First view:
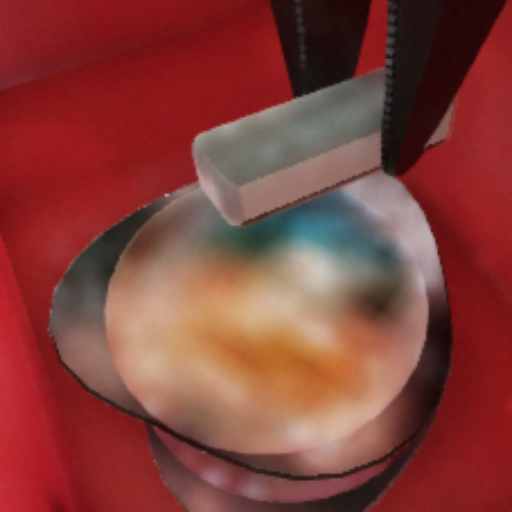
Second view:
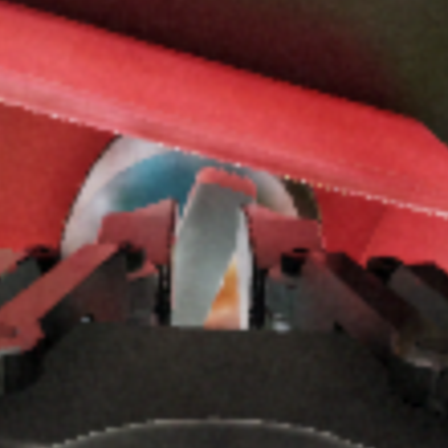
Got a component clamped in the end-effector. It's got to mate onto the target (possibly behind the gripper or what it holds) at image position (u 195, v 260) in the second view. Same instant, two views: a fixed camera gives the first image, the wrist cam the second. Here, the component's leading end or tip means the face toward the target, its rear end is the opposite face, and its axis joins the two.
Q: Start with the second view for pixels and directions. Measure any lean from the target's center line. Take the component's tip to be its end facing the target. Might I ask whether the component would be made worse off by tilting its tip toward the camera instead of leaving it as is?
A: No

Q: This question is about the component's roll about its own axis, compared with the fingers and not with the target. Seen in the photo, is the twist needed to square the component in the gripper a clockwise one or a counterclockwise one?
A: It's a counterclockwise twist.

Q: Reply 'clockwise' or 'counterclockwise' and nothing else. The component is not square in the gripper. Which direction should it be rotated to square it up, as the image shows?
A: counterclockwise

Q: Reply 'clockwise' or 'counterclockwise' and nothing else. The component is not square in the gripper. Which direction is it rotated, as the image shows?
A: clockwise

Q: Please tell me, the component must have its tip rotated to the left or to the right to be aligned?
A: To the left.

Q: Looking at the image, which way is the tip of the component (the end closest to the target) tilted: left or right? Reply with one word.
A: right

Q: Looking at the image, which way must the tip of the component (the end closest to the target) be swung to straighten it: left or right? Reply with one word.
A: left

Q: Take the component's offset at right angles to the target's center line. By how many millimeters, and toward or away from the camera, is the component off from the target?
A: 14.0 mm toward the camera.
